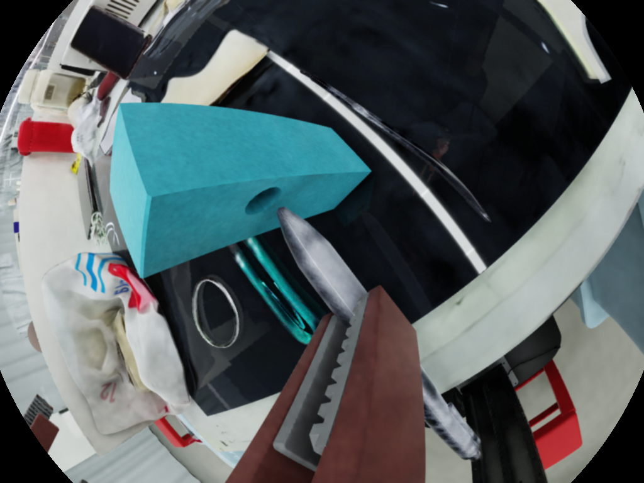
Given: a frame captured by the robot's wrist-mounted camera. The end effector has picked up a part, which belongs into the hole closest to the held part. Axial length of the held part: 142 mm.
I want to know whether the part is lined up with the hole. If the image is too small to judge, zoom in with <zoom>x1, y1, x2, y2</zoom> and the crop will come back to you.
<zoom>220, 140, 400, 320</zoom>
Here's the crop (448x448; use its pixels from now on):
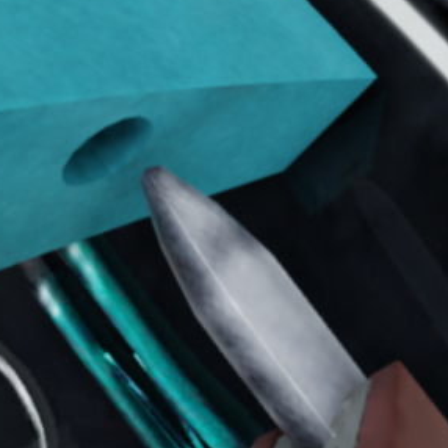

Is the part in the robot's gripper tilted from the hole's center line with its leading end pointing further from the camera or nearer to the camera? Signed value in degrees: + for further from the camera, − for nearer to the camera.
-7

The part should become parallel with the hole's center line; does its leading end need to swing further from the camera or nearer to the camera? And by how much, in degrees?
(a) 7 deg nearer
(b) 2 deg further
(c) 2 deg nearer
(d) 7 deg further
d

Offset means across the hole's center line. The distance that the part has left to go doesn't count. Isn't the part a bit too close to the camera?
No

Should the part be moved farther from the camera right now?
No

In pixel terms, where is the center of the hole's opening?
[108, 152]

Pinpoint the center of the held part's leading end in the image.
[145, 166]

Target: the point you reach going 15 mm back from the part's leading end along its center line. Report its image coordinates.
[227, 275]

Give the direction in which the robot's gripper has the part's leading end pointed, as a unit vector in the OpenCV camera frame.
[-0.61, -0.80, 0.00]

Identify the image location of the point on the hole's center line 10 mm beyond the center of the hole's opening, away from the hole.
[164, 228]

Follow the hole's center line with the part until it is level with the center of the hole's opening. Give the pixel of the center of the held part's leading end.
[137, 155]
